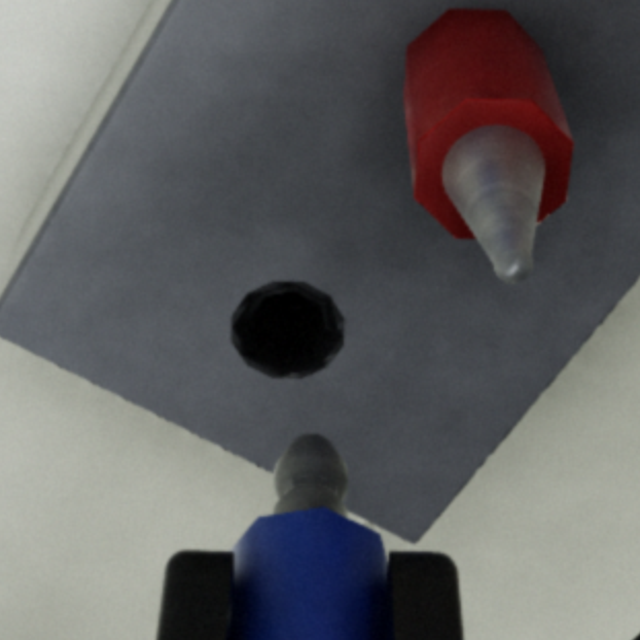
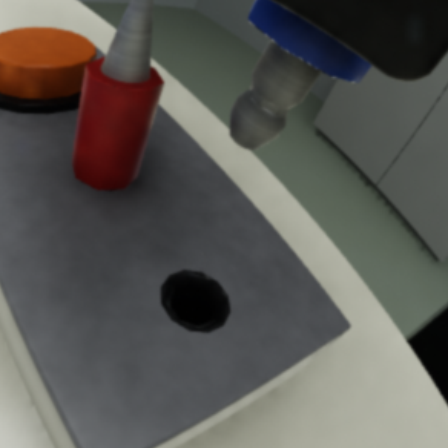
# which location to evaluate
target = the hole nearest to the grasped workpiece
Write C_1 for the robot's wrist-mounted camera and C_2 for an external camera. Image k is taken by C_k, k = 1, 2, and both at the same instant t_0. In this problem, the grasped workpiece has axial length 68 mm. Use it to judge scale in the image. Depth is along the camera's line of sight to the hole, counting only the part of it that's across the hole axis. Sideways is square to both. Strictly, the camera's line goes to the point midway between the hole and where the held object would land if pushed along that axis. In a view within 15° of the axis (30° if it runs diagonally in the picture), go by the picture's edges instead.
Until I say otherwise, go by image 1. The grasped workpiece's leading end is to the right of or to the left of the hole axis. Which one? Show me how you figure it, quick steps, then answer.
Leading end at (311, 448), hole at (287, 330)
Gap along the axis ≈ 35.0 mm
Pushed straight in, it lands at (314, 293)
Its miss has a component of 25.4 px to the right
Scale that way ≈ 7.58 px/mm
Offset = 25.4 / 7.58 = 3.4 mm
Answer: Right
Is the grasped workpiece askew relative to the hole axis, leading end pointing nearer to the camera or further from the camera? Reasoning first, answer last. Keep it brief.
If it were straight, the grasped workpiece would be seen about 35° from end-on
It's seen about 41° from end-on
Its tail end leans 41 - 35 = 6° further from the camera, so its leading end points nearer to the camera
Answer: Nearer
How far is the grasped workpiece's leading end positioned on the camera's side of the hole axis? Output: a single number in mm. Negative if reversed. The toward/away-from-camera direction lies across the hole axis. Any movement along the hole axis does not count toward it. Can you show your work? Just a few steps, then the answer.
Image 1: leading end at (311, 448), hole at (287, 330)
Image 2: leading end at (243, 140), hole at (196, 299)
Let g be the gap along the axis, d the offset away from image 1's camera, and s the offset to the right in image 1
s ≈ 3.4 mm
In image 1 it looks 13.0 mm out along the axis: 0.51 g + 0.86 d - 0.01 s = 13.0
In image 2 it looks 24.7 mm out along the axis: 0.63 g - 0.02 d + 0.78 s = 24.7
Solving: g = 34.8 mm, d = -5.5 mm
Answer: +5.5
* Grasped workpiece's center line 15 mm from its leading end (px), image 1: (309, 545)
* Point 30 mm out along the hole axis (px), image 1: (281, 463)
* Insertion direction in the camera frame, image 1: [0.03, -0.53, 0.85]
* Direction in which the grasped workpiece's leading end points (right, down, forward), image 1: [0.04, -0.61, 0.79]
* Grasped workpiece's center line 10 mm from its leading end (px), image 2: (275, 89)
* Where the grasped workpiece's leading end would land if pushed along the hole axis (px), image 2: (179, 275)
